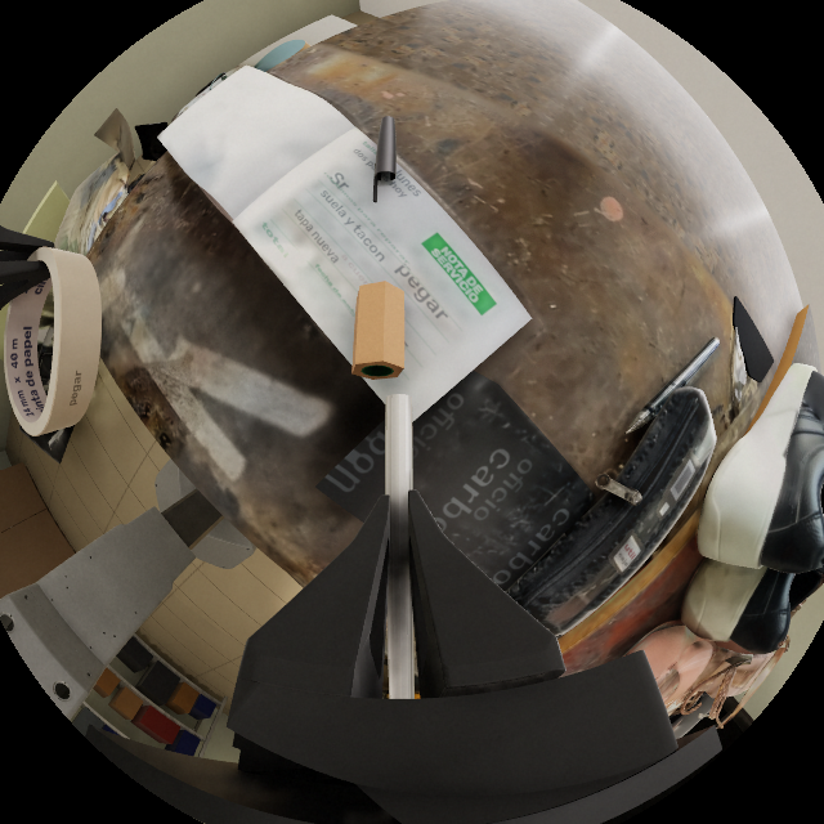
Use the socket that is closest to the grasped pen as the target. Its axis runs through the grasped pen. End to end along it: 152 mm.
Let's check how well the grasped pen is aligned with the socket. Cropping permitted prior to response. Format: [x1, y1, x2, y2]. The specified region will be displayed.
[310, 320, 470, 480]
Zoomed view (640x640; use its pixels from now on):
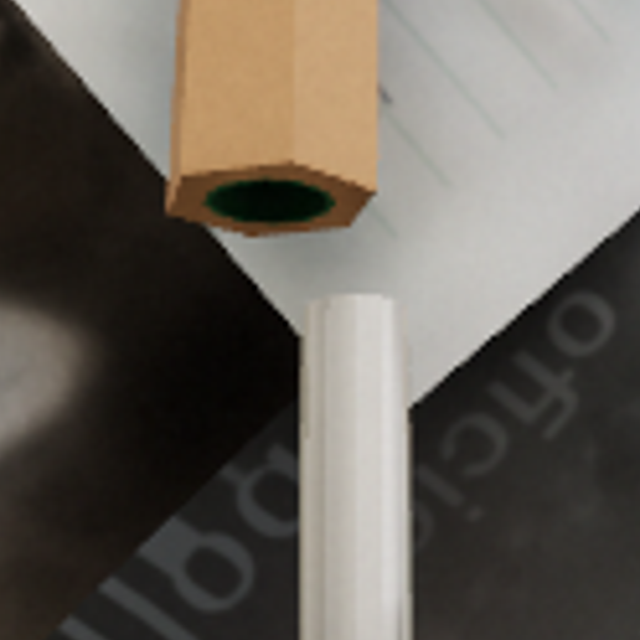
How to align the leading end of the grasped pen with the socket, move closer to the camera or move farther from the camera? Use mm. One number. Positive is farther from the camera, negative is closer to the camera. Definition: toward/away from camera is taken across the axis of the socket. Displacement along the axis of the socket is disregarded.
-1.9
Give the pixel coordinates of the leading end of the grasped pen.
(355, 309)
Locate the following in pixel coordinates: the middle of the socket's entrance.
(269, 202)
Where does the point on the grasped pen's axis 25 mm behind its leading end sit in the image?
(355, 570)
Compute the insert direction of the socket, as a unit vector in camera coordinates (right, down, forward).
[-0.01, -0.97, 0.23]
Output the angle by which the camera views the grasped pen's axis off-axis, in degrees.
73.8°
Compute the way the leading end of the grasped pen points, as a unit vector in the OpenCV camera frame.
[-0.01, -0.97, 0.24]
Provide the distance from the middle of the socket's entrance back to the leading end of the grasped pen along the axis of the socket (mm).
10.2 mm
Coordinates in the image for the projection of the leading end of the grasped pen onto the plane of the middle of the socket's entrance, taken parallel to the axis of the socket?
(355, 209)
